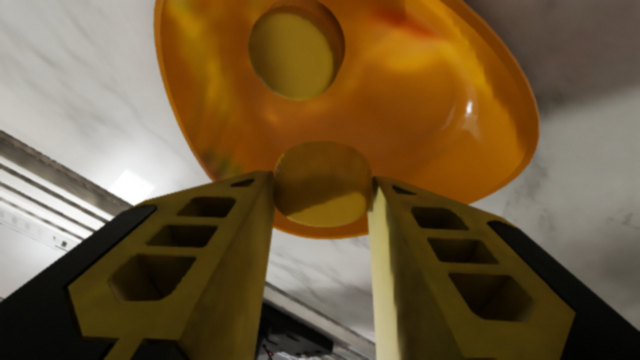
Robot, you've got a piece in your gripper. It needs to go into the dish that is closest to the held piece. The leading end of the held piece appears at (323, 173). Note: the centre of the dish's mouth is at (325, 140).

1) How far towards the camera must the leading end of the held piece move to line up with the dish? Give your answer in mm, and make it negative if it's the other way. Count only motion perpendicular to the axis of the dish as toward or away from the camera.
8

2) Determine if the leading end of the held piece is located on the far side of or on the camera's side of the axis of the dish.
far side
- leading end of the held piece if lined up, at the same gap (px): (321, 152)

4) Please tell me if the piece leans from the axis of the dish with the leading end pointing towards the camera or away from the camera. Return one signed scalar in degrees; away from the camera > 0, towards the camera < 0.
-6
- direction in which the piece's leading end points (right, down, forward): [0.04, -0.81, 0.59]
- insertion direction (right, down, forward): [0.22, -0.69, 0.69]
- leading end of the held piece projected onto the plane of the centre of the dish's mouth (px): (327, 160)
